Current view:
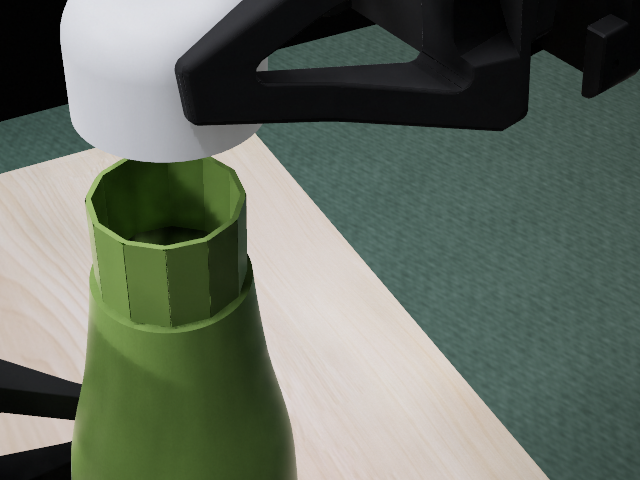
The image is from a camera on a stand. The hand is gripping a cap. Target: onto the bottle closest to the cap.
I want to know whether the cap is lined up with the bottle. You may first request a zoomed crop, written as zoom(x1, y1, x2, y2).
zoom(0, 0, 390, 390)
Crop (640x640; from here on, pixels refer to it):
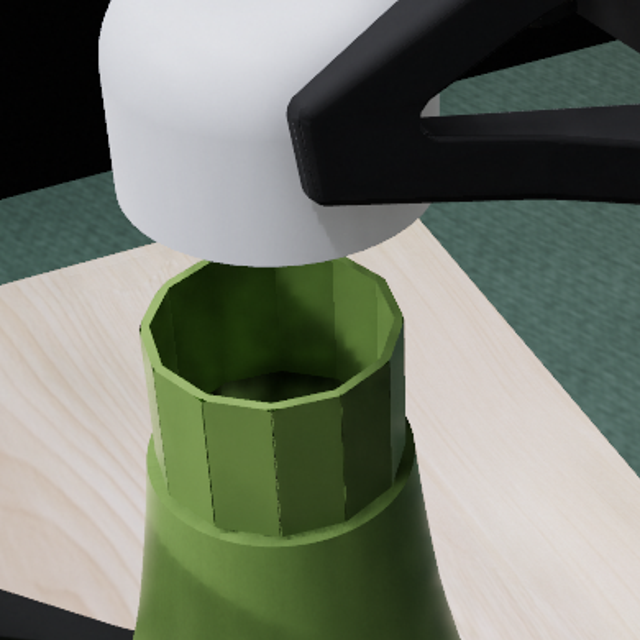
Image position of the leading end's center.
(279,176)
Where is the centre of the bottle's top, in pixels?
(272,321)
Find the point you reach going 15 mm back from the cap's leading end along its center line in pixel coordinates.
(272,77)
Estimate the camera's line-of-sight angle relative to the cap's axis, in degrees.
59
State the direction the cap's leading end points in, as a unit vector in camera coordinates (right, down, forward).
[-0.02, 0.78, 0.62]
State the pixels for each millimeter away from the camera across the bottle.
4.4
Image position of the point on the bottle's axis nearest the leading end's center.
(264,181)
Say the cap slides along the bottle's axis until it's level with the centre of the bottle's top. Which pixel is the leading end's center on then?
(286,316)
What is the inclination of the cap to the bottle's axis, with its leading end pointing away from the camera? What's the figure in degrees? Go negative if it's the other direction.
-3
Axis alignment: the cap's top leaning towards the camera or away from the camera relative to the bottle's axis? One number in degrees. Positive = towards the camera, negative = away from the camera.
-3
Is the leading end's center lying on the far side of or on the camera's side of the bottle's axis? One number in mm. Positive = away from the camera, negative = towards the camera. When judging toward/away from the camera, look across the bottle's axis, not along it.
1
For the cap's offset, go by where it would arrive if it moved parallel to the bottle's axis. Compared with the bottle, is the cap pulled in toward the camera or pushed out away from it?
Pushed out
